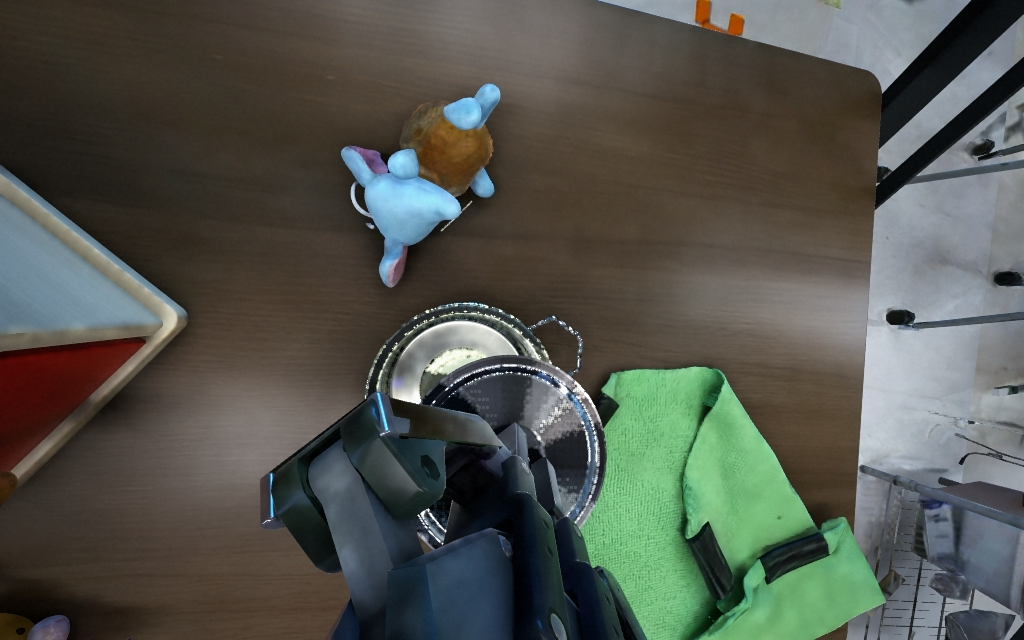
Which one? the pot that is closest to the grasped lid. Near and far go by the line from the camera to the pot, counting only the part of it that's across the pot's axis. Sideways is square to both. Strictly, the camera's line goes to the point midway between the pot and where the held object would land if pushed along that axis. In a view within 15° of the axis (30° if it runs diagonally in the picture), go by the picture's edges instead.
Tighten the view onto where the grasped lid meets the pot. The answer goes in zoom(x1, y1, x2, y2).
zoom(250, 200, 690, 640)
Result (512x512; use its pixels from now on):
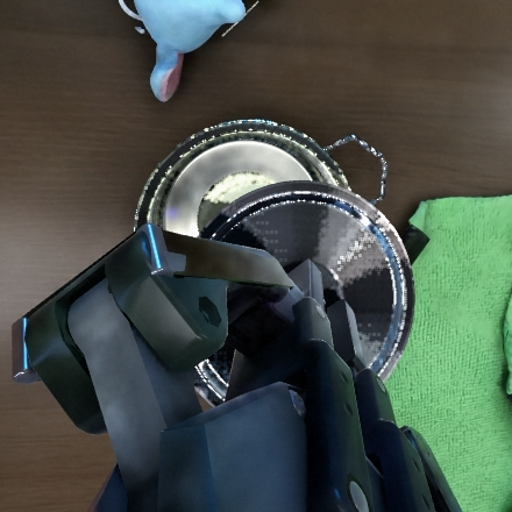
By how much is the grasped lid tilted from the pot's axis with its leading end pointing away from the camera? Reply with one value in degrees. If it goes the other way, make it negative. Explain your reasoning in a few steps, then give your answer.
Leading end at (299, 302)
10 mm back along its center line: (304, 311)
If it were straight, that would be at (304, 312)
The difference has a component of 1.2 px towards the camera
At about 2.52 px/mm, that's 1.2 / 2.52 = 0.5 mm
Its back end leans asin(0.5 / 10) = 3° that way, so its leading end points away from the camera
Final answer: 3
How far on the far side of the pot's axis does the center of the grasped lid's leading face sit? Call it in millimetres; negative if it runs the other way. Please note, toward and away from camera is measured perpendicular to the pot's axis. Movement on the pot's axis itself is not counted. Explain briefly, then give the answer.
Leading end at (299, 302), pot at (251, 231)
Gap along the axis ≈ 25.0 mm
Pushed straight on, it lands at (288, 282)
Its miss has a component of 62.4 px away from the camera
Scale that way ≈ 2.15 px/mm
Offset = 62.4 / 2.15 = 29.0 mm
Final answer: 29.0
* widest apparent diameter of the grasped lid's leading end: 251 px
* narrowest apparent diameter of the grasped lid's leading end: 231 px
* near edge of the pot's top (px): (199, 130)
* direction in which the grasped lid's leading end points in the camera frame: [-0.21, 0.04, 0.98]
